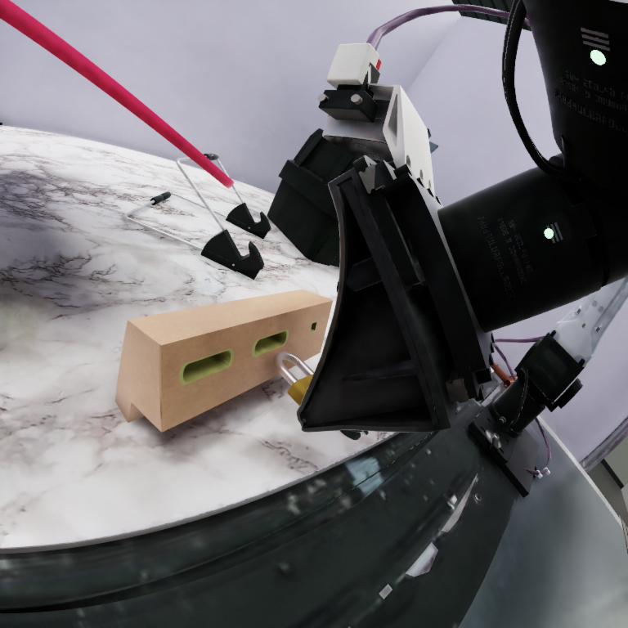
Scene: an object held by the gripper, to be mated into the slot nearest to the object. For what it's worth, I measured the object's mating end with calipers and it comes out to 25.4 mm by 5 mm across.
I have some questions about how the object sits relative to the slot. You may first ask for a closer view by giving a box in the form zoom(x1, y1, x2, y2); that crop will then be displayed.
zoom(250, 260, 480, 490)
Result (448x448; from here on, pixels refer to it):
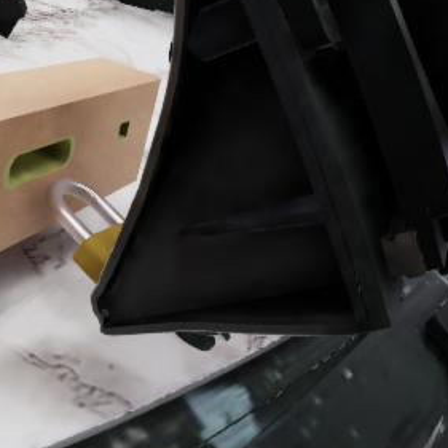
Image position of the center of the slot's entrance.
(41, 161)
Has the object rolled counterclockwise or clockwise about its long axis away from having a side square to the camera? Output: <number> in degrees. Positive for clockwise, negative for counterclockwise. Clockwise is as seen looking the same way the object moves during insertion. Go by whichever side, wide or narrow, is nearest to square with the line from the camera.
-30
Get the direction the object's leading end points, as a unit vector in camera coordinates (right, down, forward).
[-0.69, -0.64, 0.34]
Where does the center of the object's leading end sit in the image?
(55, 180)
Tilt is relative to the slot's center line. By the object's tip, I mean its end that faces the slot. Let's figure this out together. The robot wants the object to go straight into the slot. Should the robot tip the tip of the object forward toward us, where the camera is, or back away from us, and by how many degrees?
Back away from us, 8 degrees.
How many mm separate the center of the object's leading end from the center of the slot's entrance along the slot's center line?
0.2 mm
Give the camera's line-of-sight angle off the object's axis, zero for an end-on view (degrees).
70
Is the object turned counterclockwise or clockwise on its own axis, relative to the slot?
clockwise
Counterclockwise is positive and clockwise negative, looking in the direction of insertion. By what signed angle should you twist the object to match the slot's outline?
+7°
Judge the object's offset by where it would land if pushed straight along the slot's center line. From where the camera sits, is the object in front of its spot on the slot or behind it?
behind
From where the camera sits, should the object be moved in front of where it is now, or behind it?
in front
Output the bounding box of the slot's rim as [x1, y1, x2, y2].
[9, 138, 70, 185]
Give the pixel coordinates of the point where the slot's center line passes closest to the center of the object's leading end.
(42, 161)
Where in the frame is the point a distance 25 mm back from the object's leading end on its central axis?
(109, 237)
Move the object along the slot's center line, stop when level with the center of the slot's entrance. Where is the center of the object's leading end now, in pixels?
(54, 180)
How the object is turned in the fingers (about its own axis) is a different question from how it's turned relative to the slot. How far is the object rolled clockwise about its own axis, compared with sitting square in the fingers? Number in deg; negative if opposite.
9
